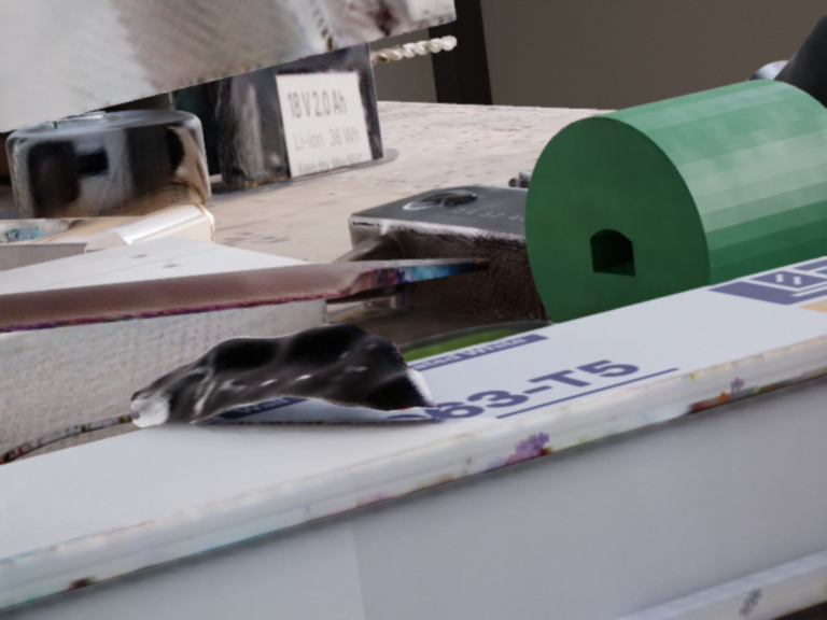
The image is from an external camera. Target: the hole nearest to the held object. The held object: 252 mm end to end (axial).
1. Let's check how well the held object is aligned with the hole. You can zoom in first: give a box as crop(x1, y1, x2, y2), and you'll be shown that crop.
crop(340, 20, 750, 430)
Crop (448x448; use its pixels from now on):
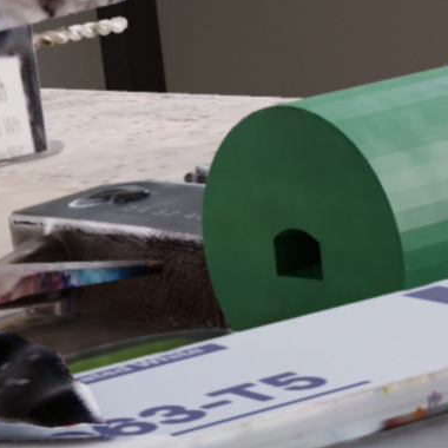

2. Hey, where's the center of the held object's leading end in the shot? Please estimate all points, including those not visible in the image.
(159, 266)

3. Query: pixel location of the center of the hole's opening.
(297, 253)

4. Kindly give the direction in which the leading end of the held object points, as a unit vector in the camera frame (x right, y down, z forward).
[0.79, -0.08, 0.61]

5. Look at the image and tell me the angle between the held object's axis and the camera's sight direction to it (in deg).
51.0°

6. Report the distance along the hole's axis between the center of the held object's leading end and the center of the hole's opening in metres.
0.0289 m

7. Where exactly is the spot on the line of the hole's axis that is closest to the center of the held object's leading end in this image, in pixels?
(186, 283)

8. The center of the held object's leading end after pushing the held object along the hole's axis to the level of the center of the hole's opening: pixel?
(270, 237)

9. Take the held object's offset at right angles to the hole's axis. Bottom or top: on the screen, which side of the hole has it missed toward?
top

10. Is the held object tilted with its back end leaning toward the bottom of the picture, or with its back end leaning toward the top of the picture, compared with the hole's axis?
Up

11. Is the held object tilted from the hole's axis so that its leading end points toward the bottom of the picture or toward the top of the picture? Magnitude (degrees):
Down, 7.7°

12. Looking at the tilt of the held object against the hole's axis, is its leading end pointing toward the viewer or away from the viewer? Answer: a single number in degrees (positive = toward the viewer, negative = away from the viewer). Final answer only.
-2.0

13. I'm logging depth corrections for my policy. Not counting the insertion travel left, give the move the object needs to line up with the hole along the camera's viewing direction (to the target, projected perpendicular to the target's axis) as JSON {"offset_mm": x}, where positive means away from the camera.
{"offset_mm": -6.9}

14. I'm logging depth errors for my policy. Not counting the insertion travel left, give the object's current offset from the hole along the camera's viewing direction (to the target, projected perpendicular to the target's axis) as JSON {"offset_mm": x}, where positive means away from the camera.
{"offset_mm": 6.9}

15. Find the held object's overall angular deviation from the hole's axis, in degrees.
7.9°

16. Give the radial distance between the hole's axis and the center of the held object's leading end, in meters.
0.0083 m
